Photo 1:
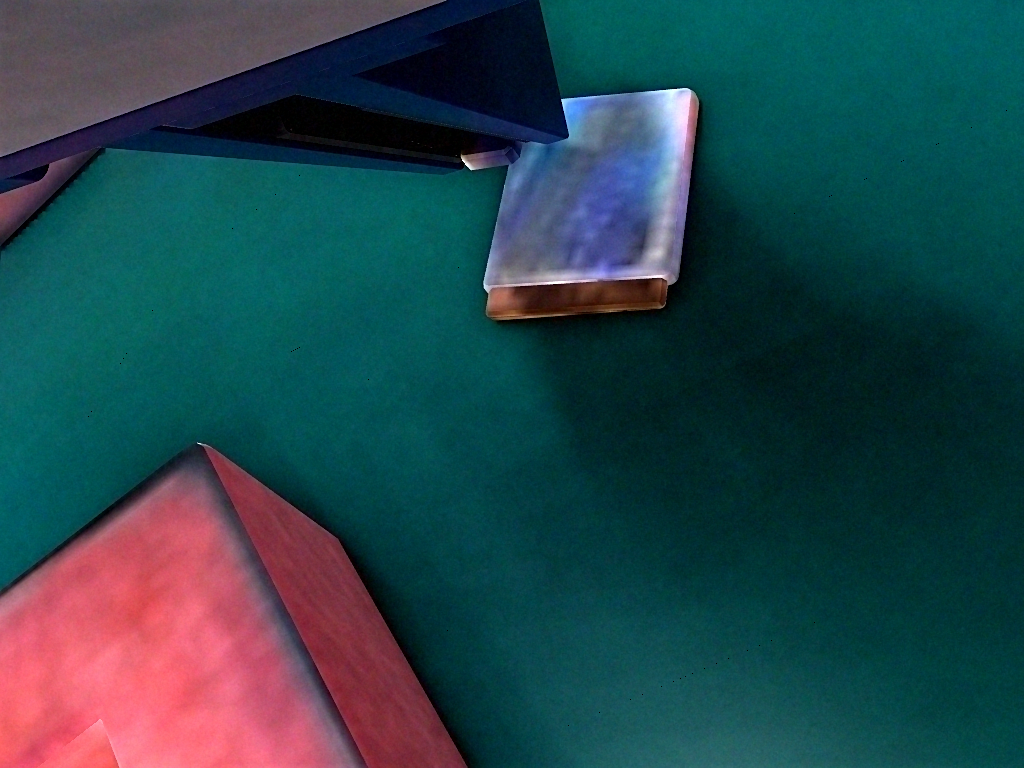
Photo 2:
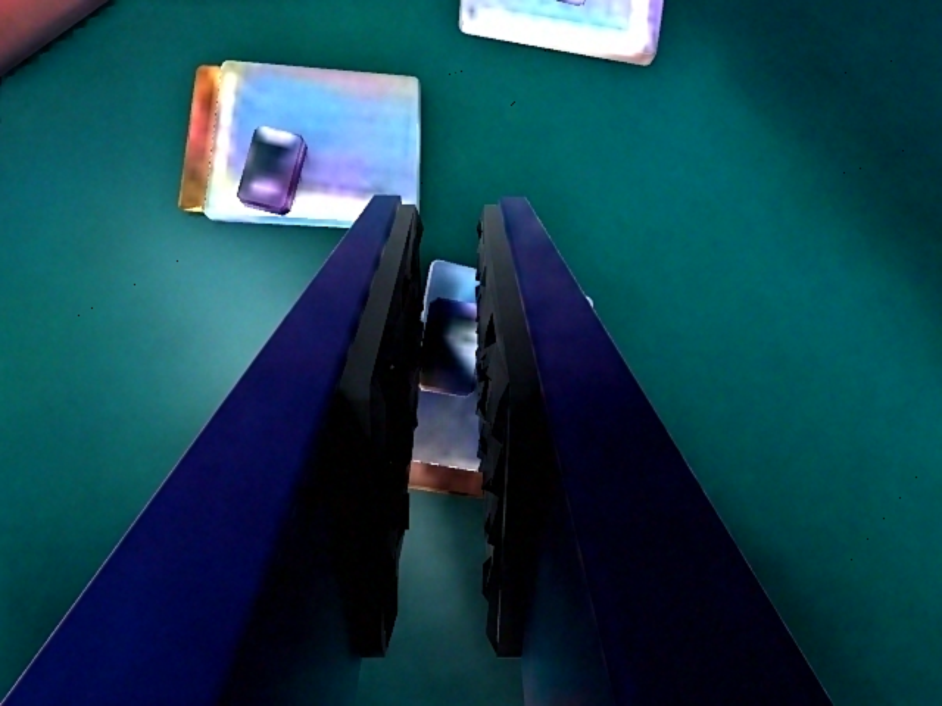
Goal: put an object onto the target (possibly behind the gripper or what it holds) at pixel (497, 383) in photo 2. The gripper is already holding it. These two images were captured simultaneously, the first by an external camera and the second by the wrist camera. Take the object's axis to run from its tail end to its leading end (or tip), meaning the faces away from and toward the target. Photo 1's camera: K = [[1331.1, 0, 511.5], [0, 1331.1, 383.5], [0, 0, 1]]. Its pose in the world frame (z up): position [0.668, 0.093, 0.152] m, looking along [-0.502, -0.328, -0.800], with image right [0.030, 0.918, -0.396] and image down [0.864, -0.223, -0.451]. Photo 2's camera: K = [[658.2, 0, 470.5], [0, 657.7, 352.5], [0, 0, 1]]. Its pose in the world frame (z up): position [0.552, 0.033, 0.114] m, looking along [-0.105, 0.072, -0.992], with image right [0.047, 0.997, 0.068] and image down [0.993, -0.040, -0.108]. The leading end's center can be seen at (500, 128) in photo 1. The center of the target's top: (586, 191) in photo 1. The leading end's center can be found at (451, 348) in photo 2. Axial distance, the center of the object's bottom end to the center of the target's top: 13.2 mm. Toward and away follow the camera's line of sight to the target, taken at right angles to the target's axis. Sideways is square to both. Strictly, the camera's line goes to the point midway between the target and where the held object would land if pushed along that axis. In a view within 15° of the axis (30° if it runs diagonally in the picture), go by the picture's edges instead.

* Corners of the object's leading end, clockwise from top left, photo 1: (483, 96), (535, 87), (518, 163), (465, 171)
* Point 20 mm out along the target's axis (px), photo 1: (534, 108)
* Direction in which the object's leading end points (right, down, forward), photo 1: [0.43, 0.47, 0.77]
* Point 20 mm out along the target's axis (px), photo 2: (512, 374)
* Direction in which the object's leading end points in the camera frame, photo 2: [-0.02, 0.14, 0.99]
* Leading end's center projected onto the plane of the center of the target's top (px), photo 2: (448, 357)
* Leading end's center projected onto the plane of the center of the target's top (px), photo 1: (535, 181)
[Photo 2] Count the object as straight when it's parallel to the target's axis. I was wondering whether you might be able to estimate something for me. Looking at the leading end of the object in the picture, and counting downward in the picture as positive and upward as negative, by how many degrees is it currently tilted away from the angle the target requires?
+2°
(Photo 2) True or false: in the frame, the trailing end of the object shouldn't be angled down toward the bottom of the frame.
False
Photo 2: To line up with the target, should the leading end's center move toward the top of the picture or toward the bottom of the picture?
Down
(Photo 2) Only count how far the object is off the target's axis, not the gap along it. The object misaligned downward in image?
No
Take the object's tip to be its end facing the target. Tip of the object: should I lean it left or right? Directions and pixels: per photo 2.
Left.
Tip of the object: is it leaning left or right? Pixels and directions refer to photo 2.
Right.
